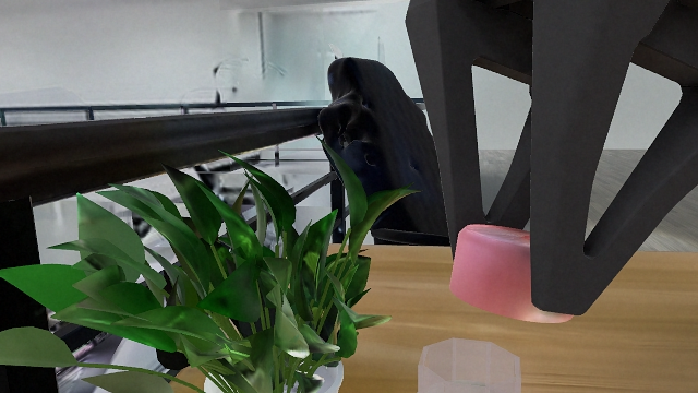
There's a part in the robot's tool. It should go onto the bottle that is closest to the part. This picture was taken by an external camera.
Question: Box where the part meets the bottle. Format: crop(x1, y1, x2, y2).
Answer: crop(380, 103, 670, 393)
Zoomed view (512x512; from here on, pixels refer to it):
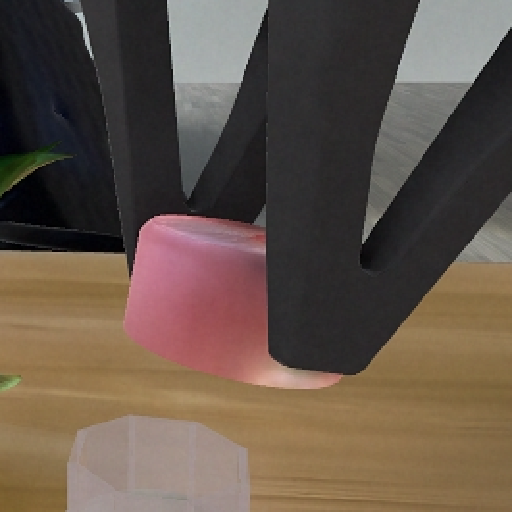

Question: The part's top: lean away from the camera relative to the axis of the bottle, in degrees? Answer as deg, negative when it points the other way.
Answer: 6

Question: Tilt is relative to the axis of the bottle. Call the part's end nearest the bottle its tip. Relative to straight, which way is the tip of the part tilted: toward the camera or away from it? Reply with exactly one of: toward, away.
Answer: toward

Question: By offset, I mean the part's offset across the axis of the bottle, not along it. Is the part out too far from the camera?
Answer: Yes

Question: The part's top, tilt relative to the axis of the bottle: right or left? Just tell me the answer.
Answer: right

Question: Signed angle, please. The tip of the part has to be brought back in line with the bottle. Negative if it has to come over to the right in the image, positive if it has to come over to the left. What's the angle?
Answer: -8°

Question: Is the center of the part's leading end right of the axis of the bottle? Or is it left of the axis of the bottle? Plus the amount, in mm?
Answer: 9.7 mm right

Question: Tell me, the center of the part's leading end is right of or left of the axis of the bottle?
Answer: right

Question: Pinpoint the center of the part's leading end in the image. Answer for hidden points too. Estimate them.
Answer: [228, 346]

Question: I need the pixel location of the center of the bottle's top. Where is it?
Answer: [158, 455]

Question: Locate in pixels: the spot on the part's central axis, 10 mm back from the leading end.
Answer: [241, 283]

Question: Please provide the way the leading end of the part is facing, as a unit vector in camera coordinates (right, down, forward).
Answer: [-0.15, 0.98, 0.13]

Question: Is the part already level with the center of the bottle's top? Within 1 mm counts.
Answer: no

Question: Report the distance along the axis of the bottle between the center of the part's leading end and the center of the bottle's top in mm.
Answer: 14.2 mm

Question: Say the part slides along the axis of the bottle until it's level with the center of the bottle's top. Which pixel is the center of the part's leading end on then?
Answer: [225, 433]

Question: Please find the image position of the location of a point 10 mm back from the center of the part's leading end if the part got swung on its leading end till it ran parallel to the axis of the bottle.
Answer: [231, 283]

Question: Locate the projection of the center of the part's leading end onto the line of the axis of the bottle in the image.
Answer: [160, 365]
